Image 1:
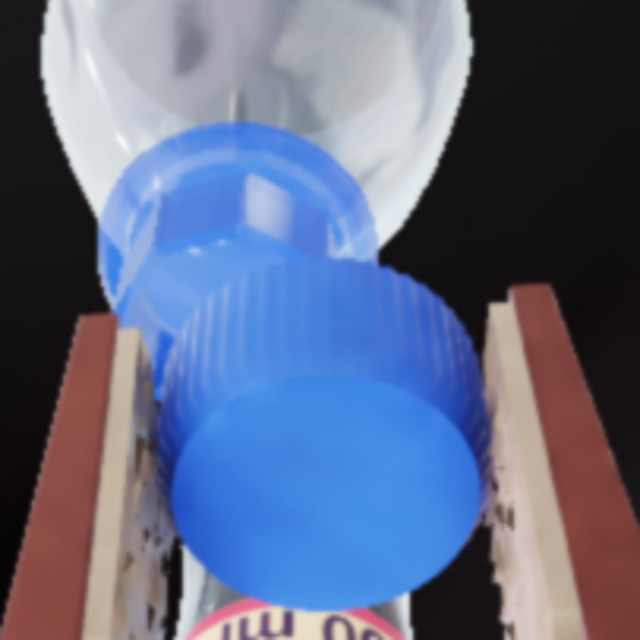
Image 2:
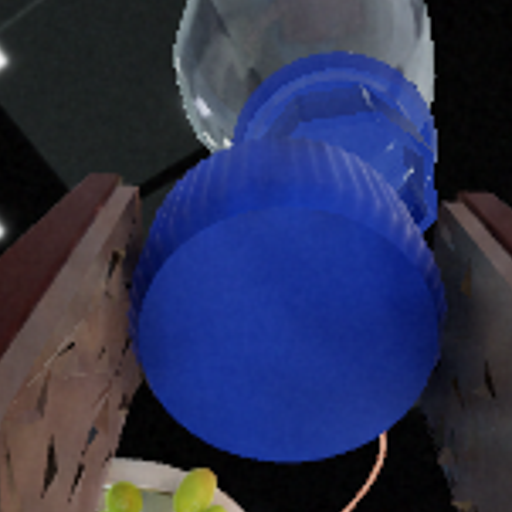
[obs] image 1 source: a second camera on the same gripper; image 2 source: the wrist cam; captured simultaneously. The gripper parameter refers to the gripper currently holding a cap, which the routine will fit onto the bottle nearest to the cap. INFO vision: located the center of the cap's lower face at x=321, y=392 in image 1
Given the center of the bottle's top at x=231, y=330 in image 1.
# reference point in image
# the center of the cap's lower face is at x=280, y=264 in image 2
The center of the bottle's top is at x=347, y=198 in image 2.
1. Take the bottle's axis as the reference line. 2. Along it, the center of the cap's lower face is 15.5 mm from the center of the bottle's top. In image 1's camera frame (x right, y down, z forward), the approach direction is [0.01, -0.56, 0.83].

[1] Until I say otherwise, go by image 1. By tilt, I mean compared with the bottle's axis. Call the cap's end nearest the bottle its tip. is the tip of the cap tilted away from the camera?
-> no
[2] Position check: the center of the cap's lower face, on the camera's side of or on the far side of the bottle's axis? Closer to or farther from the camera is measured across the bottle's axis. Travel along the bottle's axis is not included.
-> camera's side
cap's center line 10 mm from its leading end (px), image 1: x=324, y=457
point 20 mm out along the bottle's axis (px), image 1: x=221, y=438
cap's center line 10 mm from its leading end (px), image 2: x=283, y=310
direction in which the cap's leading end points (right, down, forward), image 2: [0.05, -0.36, 0.93]
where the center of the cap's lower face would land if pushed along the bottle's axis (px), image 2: x=275, y=206
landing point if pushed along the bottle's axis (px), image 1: x=321, y=312
